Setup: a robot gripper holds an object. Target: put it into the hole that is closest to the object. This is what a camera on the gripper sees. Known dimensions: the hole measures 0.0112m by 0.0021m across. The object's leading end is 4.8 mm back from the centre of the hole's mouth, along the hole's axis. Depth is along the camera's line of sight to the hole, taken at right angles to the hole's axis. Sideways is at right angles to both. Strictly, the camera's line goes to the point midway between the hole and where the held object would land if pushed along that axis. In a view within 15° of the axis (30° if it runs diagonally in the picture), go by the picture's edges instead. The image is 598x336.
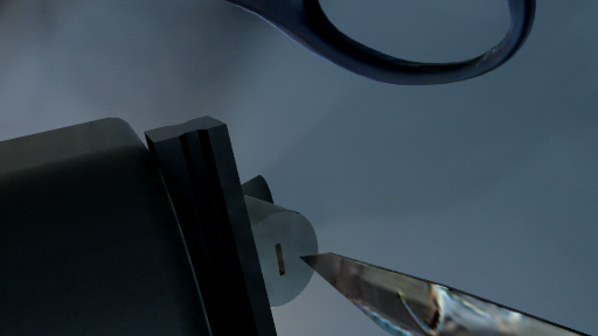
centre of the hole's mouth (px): (280, 259)
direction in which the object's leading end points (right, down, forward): [-0.50, -0.10, 0.86]
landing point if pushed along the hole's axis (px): (291, 252)
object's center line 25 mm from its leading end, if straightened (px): (353, 278)
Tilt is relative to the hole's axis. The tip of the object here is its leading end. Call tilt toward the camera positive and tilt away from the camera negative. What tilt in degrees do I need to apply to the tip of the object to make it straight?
+9°
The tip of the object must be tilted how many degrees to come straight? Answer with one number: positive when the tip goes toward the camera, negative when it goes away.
+9°
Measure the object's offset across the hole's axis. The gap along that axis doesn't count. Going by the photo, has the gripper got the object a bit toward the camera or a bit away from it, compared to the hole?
A bit away from the camera, 3 mm.
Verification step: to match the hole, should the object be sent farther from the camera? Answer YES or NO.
NO
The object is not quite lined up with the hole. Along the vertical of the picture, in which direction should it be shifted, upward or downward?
Downward
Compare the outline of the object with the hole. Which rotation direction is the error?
Clockwise
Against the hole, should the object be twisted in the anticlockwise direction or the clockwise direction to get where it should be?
anticlockwise
